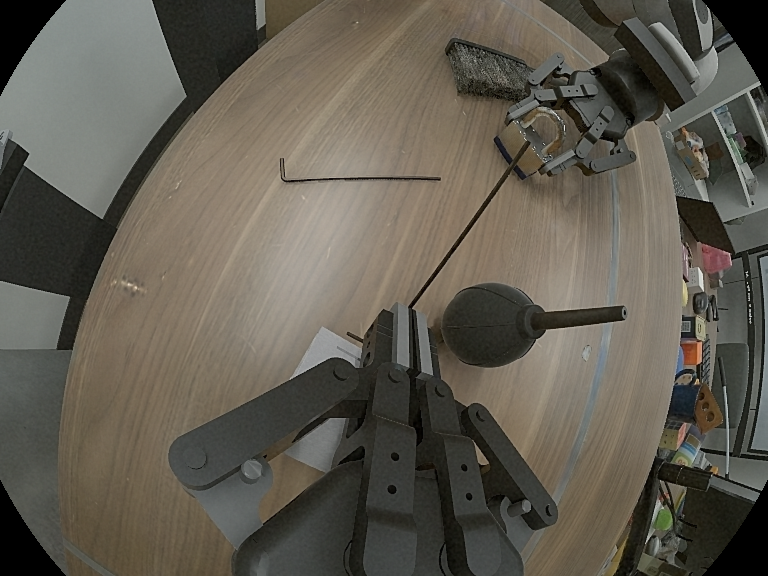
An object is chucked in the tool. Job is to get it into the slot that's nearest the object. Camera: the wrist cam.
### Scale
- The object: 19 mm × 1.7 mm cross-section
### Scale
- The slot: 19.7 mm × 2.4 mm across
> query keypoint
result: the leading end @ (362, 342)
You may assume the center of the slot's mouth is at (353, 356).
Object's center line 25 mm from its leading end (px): (385, 309)
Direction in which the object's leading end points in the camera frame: [-0.47, 0.71, 0.52]
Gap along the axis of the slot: 0.80 cm
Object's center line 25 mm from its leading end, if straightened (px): (388, 304)
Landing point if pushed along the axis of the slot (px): (354, 353)
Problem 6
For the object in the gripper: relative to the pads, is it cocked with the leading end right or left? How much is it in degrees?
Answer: 0.1° left
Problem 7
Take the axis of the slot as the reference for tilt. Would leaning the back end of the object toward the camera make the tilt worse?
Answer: Yes
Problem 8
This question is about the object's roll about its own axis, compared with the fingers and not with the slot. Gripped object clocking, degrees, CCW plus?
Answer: -6.2°
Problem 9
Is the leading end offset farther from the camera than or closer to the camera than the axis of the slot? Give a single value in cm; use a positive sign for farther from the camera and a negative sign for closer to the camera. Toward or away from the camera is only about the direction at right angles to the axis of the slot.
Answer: +0.24
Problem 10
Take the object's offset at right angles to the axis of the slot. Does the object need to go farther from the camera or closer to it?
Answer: Closer to the camera, by 2.4 mm.
